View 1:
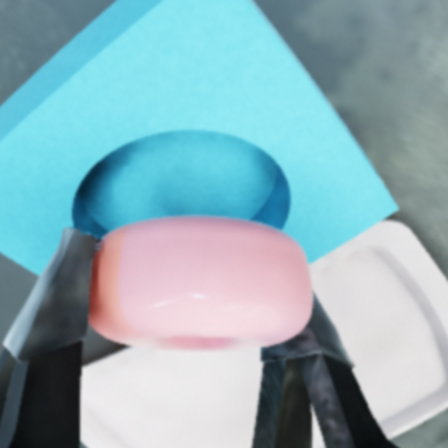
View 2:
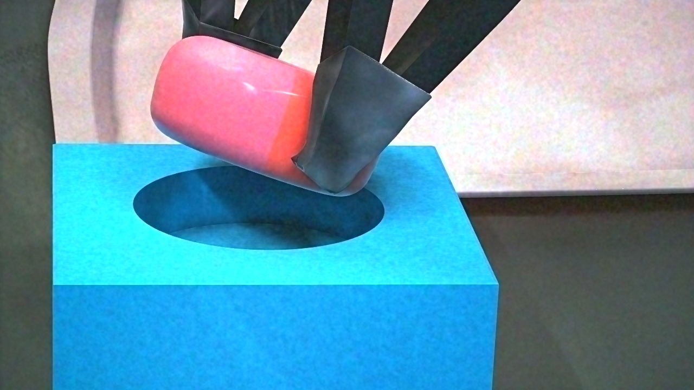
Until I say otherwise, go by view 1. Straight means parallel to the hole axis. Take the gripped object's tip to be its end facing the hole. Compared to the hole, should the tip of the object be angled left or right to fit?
Left.
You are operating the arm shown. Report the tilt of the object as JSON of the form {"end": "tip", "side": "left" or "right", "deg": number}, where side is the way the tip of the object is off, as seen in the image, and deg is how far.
{"end": "tip", "side": "right", "deg": 8.8}
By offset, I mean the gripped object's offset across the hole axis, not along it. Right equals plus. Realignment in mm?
-3.1 mm
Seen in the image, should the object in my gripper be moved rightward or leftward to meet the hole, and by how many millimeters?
Leftward, 3.1 mm
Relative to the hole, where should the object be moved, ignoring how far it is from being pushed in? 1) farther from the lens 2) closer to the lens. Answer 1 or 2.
2
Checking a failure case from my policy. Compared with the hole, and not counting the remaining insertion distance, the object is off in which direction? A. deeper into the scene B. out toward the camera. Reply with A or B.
A
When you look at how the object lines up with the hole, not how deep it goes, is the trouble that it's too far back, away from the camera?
Yes
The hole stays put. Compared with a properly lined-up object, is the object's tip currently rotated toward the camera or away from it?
The tip is rotated 21.5° toward the camera.
